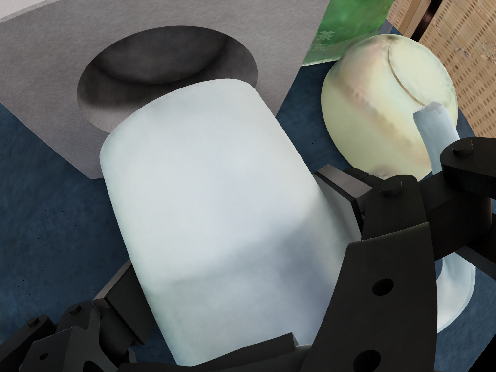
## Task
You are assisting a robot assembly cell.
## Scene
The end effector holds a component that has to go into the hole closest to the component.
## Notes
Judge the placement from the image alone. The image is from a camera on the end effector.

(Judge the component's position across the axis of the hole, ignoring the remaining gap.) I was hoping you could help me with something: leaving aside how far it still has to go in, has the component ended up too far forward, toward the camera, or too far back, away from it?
back

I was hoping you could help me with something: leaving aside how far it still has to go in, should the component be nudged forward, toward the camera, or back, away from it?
forward

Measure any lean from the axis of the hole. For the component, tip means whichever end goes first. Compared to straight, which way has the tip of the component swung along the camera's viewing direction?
Toward the camera

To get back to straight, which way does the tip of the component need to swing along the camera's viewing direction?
Away from the camera

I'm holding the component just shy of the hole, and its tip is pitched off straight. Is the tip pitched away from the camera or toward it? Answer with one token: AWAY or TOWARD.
TOWARD

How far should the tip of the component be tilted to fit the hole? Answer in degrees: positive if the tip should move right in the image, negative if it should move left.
+14°

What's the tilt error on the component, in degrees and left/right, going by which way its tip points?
14° left

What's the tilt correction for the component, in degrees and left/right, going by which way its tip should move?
14° right

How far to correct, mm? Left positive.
1.1 mm

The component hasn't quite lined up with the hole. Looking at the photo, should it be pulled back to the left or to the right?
It should be pulled back to the left.

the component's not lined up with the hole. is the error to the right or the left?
to the right
